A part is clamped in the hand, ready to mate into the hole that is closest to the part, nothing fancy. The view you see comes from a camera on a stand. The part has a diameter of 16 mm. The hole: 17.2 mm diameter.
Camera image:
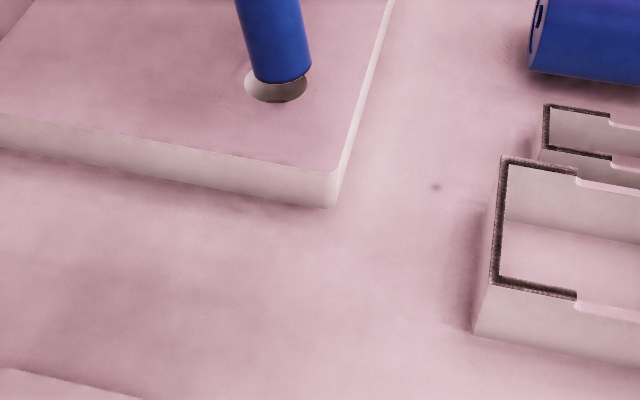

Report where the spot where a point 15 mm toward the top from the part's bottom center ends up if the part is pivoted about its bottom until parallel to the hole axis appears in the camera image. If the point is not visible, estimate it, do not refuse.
(282, 20)
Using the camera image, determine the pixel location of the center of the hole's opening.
(275, 82)
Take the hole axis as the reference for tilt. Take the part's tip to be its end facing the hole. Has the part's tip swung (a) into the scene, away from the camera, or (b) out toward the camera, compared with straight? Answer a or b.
b
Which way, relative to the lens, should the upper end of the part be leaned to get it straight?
Toward the lens
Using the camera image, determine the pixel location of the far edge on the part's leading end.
(282, 50)
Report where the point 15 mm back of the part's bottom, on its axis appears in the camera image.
(271, 19)
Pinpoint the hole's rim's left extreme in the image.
(244, 82)
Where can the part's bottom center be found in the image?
(282, 67)
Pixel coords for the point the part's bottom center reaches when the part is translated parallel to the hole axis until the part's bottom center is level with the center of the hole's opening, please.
(283, 89)
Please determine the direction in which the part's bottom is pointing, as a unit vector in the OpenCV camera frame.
[0.16, 0.70, 0.70]
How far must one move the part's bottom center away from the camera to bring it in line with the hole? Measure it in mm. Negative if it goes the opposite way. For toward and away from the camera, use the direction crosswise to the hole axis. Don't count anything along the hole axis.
3
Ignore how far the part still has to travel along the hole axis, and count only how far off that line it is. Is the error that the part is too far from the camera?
No
